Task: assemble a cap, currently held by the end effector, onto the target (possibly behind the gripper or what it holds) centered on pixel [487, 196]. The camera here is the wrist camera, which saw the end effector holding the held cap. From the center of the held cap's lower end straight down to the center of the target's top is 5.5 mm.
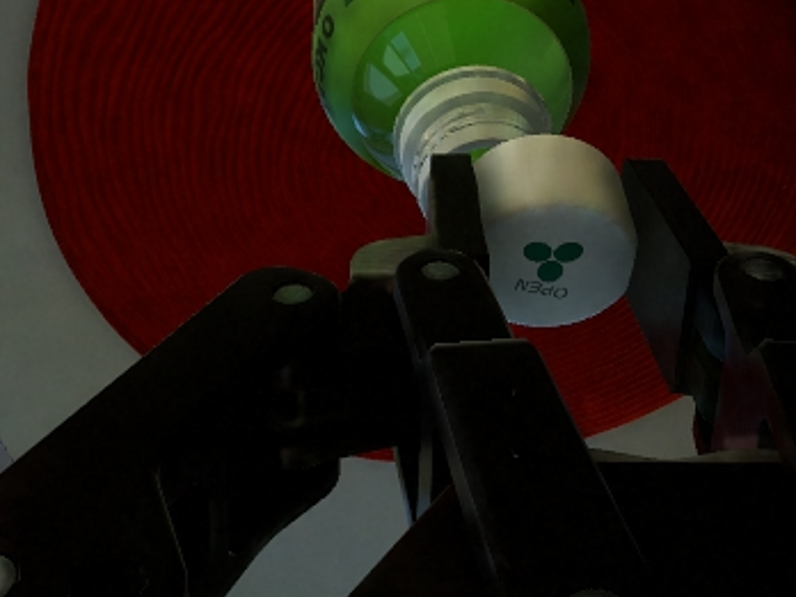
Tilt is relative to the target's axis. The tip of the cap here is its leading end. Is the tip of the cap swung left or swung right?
It's swung right.
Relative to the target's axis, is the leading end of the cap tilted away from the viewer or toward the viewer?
Toward
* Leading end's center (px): x=538, y=197
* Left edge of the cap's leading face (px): x=457, y=215
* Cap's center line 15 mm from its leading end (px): x=549, y=257
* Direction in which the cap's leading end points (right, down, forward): [-0.03, -0.53, 0.85]
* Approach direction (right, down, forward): [-0.09, -0.43, 0.90]
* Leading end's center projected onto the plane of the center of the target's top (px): x=532, y=180
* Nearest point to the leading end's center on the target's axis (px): x=492, y=213
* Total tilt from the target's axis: 7 deg
